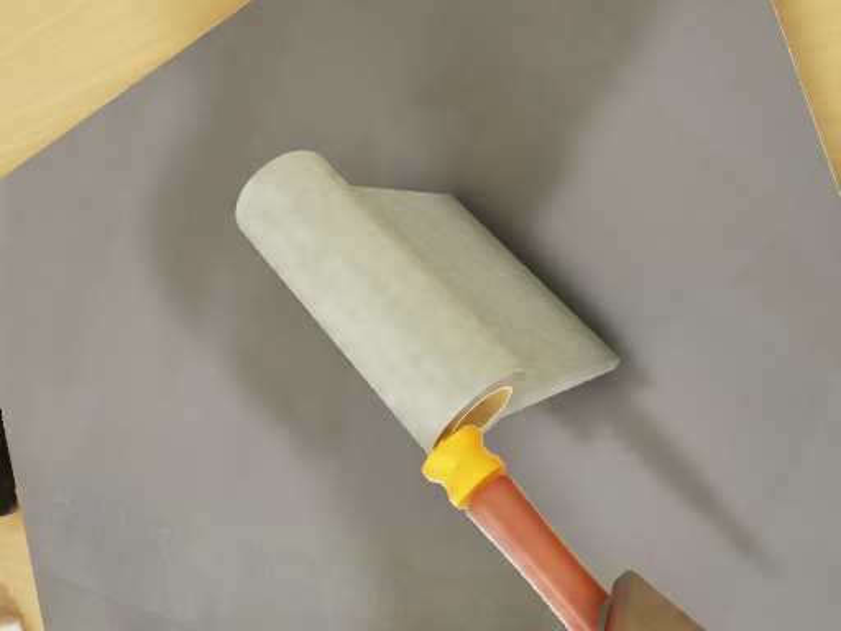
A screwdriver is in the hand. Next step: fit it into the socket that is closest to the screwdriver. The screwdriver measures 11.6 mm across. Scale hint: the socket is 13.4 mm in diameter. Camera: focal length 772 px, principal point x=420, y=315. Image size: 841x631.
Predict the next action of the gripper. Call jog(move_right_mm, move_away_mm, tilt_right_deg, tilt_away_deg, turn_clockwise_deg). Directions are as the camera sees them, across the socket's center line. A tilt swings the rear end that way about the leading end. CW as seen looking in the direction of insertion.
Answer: jog(7.6, 5.1, 0, -2, 0)
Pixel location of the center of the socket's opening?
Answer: x=480, y=416
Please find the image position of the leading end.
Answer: x=446, y=446
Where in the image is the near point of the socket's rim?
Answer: x=474, y=407
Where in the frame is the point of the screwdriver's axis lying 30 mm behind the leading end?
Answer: x=574, y=594
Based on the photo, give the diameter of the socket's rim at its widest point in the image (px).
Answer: 78 px
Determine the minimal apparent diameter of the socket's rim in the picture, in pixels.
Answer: 20 px
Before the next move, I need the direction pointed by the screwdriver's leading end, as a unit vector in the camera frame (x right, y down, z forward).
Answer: [-0.63, -0.68, 0.37]
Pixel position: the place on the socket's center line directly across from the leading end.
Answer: x=485, y=421
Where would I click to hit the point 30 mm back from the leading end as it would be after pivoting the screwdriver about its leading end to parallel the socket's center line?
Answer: x=573, y=595
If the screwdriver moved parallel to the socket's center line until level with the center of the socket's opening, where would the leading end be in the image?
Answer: x=441, y=440
